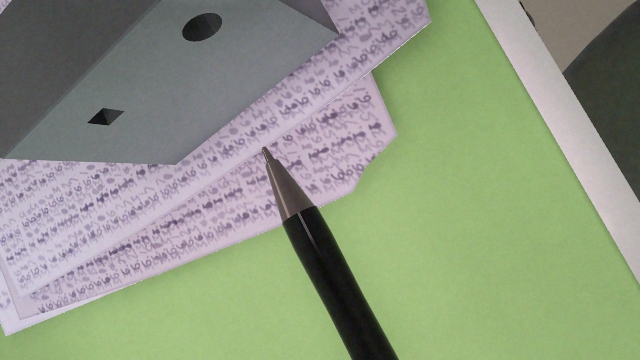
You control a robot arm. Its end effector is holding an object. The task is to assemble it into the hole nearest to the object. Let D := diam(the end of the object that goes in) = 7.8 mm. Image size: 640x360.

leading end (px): (263,146)
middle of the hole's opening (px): (202,27)
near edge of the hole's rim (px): (196,16)
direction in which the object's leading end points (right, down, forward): [-0.47, -0.86, 0.19]
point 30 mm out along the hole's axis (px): (259,141)
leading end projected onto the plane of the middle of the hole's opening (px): (200,22)
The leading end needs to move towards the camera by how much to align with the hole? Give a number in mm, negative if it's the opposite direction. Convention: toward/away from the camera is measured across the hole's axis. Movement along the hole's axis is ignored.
-2.1
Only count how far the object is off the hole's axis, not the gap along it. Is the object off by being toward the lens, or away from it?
Toward the lens, 2.1 mm.
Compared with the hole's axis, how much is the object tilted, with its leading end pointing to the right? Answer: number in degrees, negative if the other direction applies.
-1
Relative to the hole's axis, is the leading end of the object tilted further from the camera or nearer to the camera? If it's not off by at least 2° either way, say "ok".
nearer
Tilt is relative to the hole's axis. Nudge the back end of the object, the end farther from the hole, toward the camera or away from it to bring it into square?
Toward the camera
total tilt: 3°
